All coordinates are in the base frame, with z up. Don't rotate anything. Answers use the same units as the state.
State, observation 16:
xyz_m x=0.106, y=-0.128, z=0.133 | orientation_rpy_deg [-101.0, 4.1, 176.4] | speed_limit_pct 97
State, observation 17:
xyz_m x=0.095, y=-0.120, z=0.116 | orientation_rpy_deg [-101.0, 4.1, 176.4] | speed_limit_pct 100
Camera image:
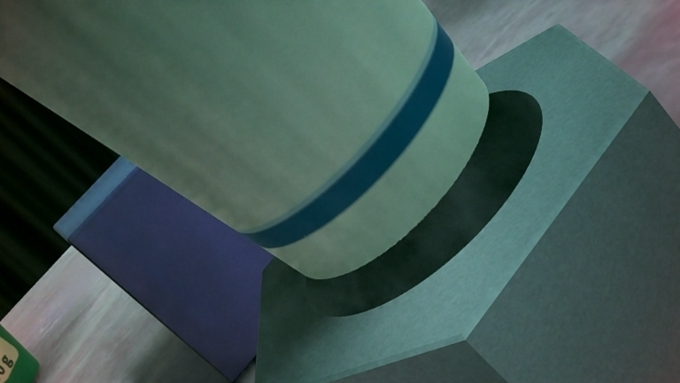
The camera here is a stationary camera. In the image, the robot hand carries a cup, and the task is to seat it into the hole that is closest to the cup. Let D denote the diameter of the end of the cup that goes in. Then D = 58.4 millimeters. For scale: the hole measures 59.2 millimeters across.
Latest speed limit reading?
100%
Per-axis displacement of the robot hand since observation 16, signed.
x=-0.011, y=0.008, z=-0.017
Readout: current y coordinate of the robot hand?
-0.120
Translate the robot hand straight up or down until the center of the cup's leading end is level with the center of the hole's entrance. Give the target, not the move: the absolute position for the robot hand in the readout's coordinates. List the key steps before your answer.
Now at x=0.095, y=-0.120, z=0.116
Move by x=0.000, y=0.000, z=-0.007
x: 0.095 + 0.000 = 0.095
y: -0.120 + 0.000 = -0.120
z: 0.116 - 0.007 = 0.109
=> x=0.095, y=-0.120, z=0.109
